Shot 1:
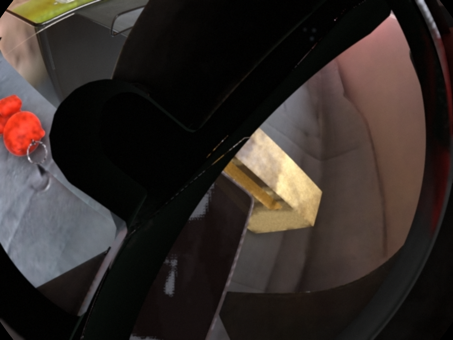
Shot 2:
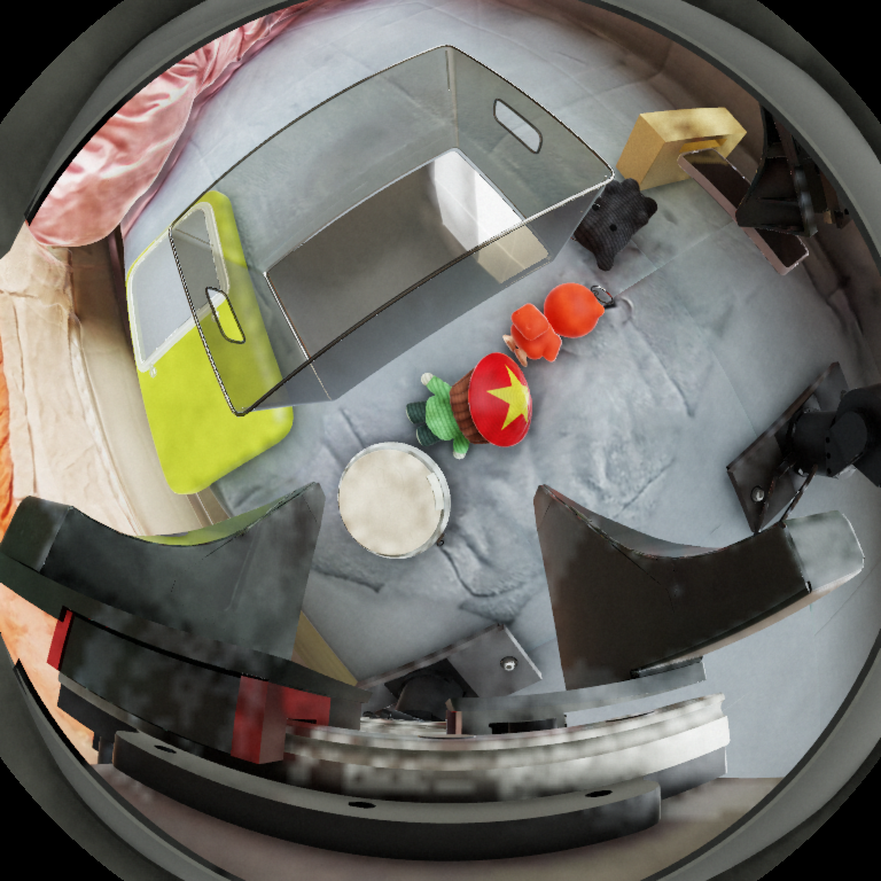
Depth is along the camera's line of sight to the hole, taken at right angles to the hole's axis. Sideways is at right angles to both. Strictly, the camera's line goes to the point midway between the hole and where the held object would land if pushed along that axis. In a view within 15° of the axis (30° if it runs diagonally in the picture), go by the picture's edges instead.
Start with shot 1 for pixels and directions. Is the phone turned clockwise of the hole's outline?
Yes.
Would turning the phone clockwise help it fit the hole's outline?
No.
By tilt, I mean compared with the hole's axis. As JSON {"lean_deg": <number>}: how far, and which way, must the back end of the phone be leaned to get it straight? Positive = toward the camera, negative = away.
{"lean_deg": -6}
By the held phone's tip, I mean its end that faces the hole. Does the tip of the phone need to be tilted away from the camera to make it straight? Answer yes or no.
no
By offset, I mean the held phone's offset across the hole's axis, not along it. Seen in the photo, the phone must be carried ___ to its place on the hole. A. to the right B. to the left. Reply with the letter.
A
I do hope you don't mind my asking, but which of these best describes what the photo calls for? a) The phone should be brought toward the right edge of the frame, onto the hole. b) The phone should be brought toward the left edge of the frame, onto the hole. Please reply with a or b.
a
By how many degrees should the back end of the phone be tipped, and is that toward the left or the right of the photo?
9°, toward the left.
